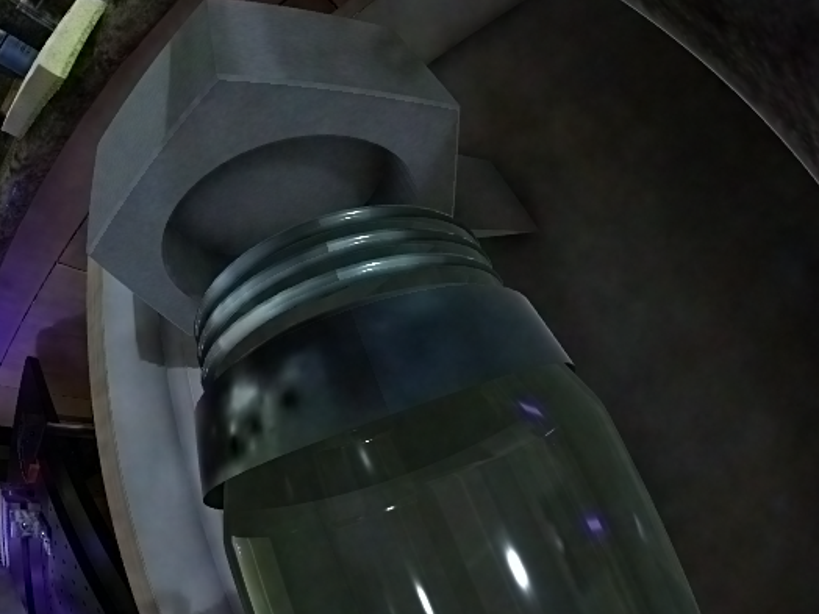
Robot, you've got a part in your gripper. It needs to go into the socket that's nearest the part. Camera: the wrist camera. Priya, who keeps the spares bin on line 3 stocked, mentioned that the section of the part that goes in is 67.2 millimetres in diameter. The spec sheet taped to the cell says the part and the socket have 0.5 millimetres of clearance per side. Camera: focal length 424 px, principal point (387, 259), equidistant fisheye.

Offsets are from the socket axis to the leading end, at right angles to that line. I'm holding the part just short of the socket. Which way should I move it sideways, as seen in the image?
Left.

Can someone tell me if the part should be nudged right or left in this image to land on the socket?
It should be nudged left.

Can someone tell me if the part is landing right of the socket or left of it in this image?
It's landing right of it.

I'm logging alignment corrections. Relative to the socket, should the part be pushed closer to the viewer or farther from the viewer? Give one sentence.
It should be pushed farther from the viewer.

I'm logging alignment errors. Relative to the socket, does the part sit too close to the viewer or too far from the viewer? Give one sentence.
It sits too close to the viewer.

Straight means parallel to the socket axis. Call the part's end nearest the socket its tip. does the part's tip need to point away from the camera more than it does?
no

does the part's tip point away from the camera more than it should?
yes
